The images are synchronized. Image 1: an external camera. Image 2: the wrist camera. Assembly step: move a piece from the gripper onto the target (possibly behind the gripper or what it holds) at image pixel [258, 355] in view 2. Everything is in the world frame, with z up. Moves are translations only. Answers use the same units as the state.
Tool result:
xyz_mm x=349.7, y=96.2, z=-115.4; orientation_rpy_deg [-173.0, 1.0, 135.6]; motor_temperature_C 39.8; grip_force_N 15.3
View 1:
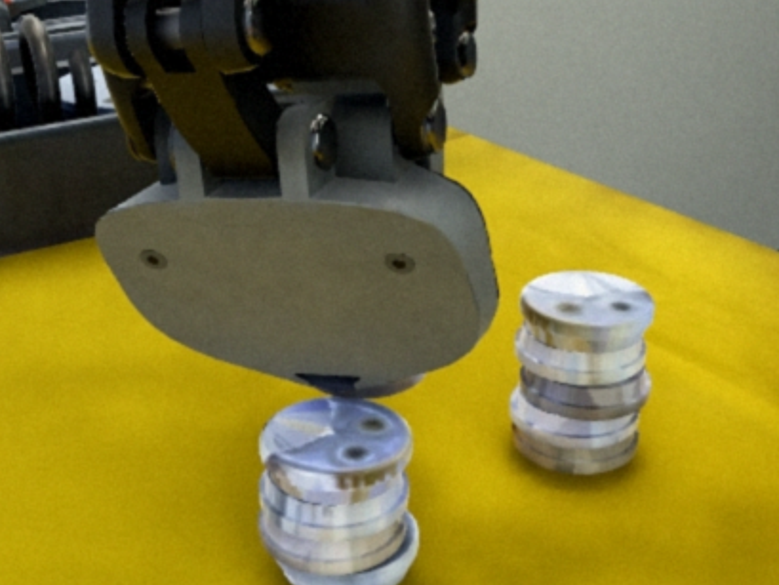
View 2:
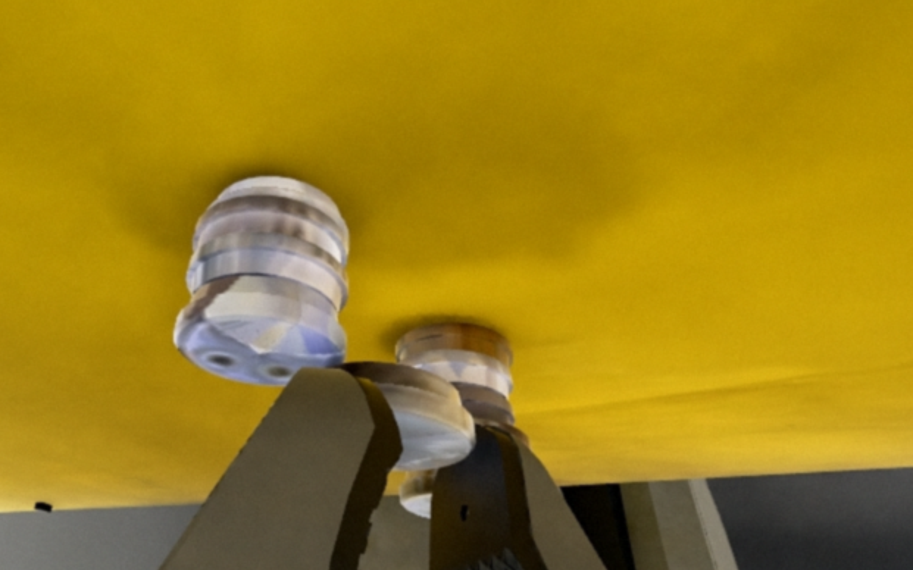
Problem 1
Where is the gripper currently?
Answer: x=349.7, y=96.2, z=-115.4
